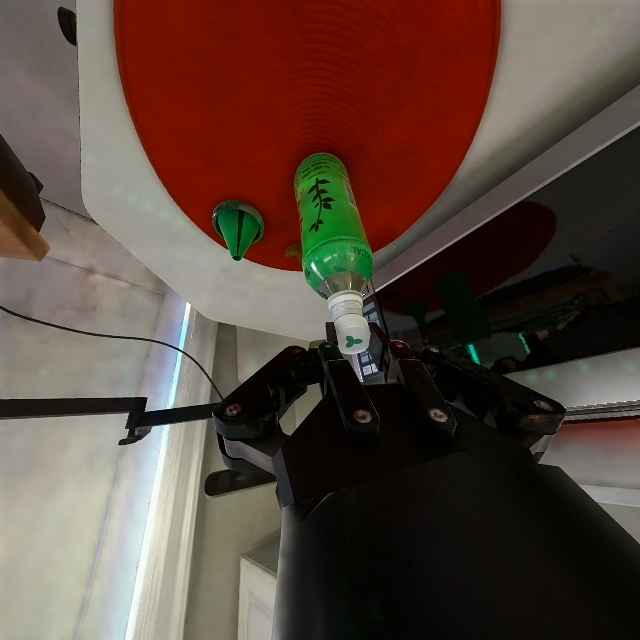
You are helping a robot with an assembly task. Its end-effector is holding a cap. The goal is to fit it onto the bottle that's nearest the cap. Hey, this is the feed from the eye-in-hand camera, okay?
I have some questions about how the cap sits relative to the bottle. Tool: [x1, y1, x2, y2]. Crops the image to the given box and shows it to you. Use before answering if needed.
[290, 270, 390, 370]
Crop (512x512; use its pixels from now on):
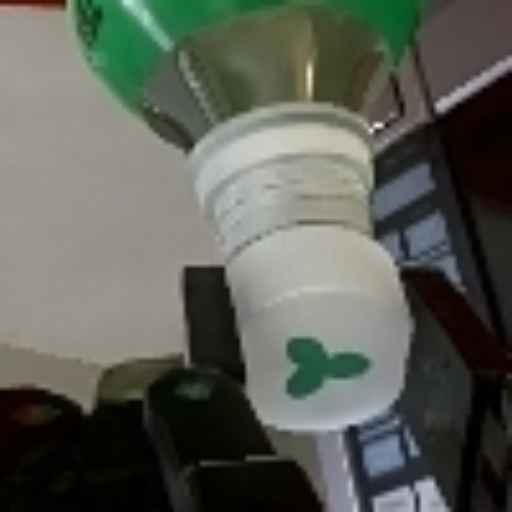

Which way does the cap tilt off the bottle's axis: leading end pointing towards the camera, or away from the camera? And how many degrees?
away, 27 degrees

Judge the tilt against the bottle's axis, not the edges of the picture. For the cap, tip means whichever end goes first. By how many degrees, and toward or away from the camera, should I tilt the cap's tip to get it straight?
27 degrees, toward the camera.

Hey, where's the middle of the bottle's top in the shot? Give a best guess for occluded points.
(299, 256)

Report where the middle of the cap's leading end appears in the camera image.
(306, 297)

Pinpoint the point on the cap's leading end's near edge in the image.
(291, 224)

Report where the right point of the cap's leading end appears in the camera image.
(400, 279)

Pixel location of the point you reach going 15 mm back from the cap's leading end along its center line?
(320, 360)

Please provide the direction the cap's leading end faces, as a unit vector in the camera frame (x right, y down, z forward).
[-0.02, -0.61, 0.79]

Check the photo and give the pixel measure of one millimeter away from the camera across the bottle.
2.5

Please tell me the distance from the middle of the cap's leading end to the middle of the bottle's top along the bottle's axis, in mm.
8.2 mm

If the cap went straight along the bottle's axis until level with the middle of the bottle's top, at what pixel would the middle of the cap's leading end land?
(297, 252)

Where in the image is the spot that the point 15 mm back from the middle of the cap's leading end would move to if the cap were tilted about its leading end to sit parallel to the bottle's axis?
(324, 384)
